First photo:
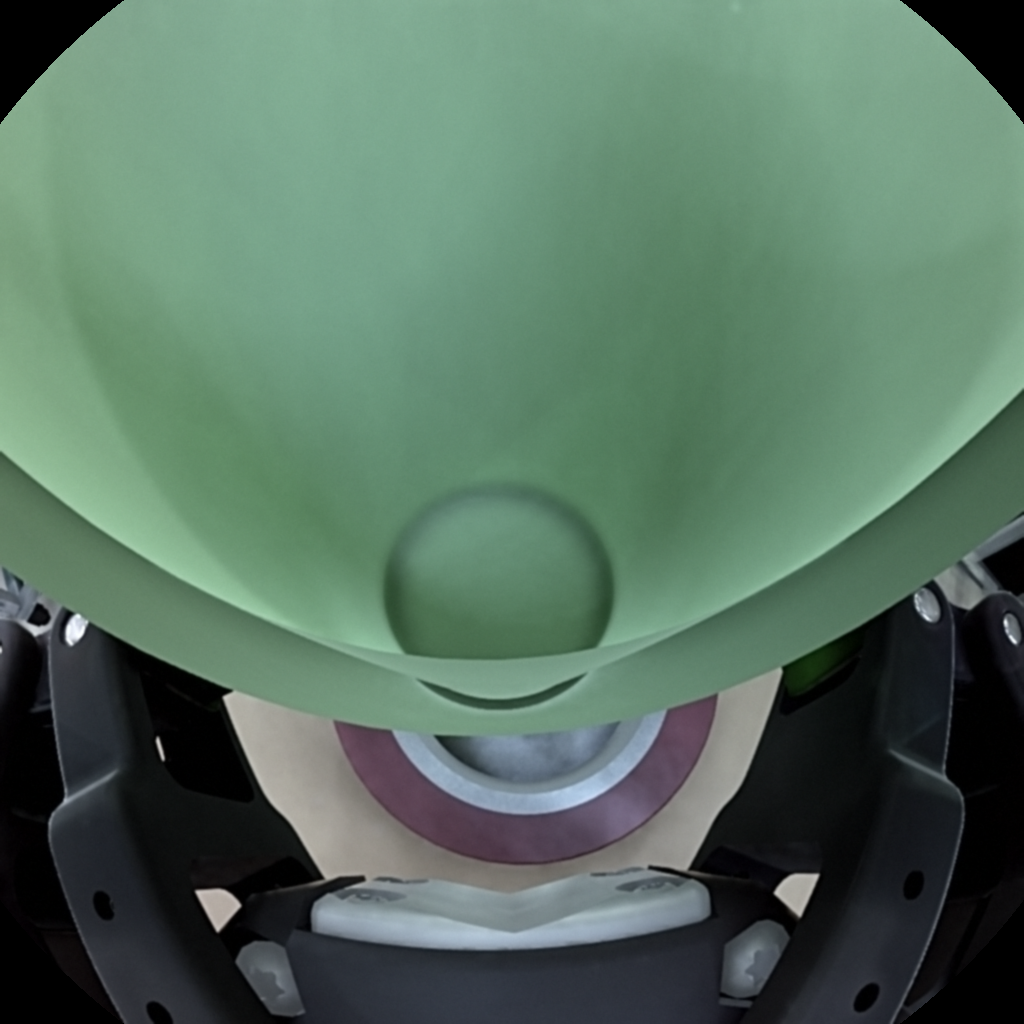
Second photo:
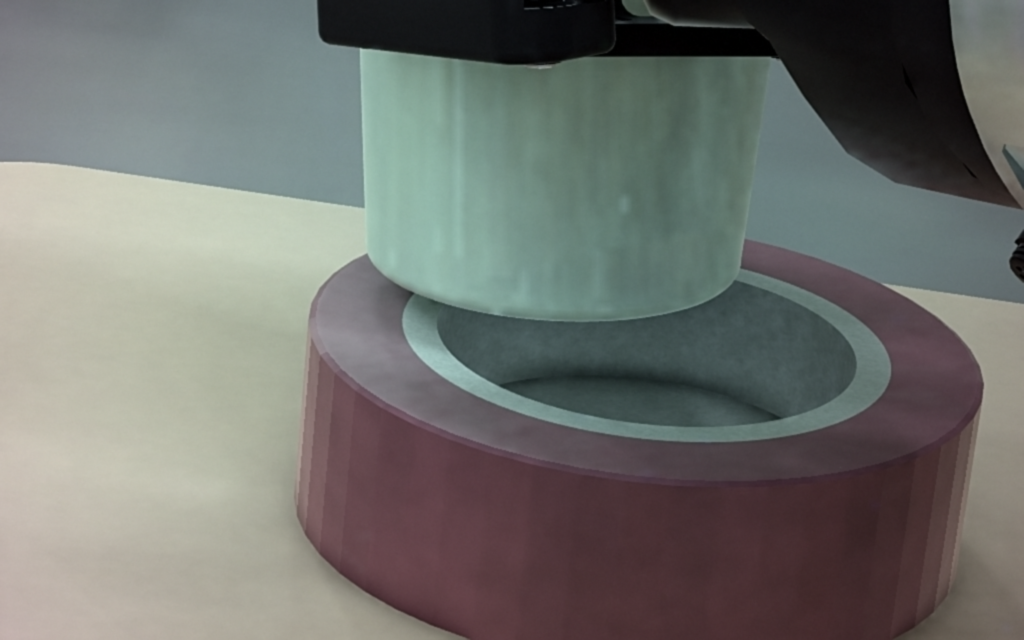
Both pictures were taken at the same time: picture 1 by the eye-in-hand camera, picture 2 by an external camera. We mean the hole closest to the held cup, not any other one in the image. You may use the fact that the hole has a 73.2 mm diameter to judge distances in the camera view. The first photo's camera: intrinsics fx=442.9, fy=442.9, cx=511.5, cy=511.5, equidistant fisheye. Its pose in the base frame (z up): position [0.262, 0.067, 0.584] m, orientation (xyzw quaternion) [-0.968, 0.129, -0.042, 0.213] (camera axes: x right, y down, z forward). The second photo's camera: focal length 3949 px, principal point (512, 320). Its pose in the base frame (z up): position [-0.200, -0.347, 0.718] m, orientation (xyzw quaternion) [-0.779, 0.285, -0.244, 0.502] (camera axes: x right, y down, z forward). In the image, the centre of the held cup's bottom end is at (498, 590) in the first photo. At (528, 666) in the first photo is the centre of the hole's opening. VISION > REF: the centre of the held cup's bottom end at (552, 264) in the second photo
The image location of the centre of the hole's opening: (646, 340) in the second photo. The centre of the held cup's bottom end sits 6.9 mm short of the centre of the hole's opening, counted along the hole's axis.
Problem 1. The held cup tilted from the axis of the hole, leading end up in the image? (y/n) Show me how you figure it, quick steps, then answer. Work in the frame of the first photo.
Leading end at (498, 590)
50 mm back along its center line: (495, 497)
If it were straight, that would be at (497, 515)
The difference has a component of 18.6 px up in the image
At about 5.24 px/mm, that's 18.6 / 5.24 = 3.5 mm
Its back end leans asin(3.5 / 50) = 4° that way, so its leading end points down in the image
Answer: No

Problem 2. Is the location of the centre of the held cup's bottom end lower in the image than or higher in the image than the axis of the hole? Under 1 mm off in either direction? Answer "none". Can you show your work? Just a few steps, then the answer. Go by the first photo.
Leading end at (498, 590), hole at (528, 666)
Gap along the axis ≈ 6.9 mm
Pushed straight in, it lands at (498, 596)
Its miss has a component of 69.9 px up in the image
Scale that way ≈ 3.43 px/mm
Offset = 69.9 / 3.43 = 20.4 mm
Answer: Higher

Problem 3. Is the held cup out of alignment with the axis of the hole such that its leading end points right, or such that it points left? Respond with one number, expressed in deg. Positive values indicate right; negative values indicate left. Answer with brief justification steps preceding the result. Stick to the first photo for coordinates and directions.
Leading end at (498, 590)
50 mm back along its center line: (495, 497)
If it were straight, that would be at (497, 515)
The difference has a component of 2.6 px left
At about 5.81 px/mm, that's 2.6 / 5.81 = 0.4 mm
Its back end leans asin(0.4 / 50) = 0° that way
Answer: 0

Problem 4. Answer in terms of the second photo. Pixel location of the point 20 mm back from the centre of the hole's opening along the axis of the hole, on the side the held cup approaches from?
(659, 232)

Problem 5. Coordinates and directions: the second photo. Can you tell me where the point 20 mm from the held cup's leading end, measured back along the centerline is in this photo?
(558, 156)

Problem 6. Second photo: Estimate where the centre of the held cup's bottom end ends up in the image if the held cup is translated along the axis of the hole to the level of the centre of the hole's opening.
(548, 301)

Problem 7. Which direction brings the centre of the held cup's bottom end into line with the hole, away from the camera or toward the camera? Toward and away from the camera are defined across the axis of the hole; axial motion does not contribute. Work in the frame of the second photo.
Toward

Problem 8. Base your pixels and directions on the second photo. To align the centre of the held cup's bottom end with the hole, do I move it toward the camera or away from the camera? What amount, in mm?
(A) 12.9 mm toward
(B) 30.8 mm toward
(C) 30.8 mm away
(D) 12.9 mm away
A
